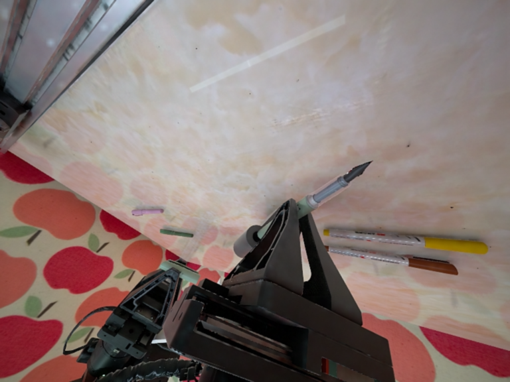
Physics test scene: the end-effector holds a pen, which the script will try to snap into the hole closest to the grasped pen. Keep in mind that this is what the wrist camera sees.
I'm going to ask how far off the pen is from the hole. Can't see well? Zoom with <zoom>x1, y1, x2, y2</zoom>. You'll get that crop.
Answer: <zoom>210, 180, 310, 280</zoom>
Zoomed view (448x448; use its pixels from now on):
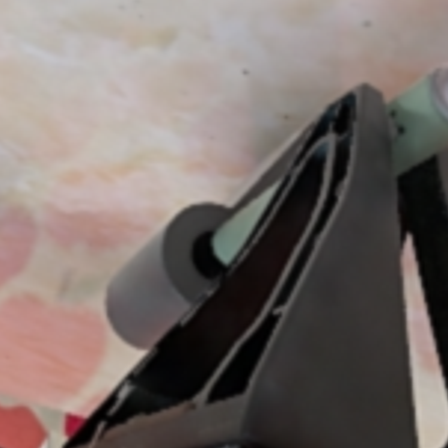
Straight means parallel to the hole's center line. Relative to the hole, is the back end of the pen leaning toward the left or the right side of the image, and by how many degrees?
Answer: Toward the right side, 6 degrees
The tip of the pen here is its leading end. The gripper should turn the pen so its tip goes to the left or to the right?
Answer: So the tip goes to the right.
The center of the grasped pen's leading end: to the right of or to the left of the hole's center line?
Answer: Right
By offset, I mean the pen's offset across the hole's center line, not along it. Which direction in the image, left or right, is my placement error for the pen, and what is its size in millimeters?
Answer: Right, 2.8 mm
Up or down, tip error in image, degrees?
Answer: Down 3°
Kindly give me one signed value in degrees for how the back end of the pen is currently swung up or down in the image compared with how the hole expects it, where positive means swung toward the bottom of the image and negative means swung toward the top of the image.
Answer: -3°
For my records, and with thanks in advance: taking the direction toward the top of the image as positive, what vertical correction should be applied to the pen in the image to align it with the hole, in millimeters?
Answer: -1.9 mm
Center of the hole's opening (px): [214, 255]
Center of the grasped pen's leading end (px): [228, 247]
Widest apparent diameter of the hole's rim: 52 px
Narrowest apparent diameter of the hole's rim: 45 px
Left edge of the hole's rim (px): [190, 253]
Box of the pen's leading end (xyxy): [210, 227, 245, 267]
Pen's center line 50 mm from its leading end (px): [349, 168]
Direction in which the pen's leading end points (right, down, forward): [-0.44, 0.50, 0.74]
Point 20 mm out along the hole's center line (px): [248, 231]
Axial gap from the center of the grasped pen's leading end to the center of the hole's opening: 1.7 mm
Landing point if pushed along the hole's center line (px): [225, 249]
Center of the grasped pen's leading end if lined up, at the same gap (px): [217, 253]
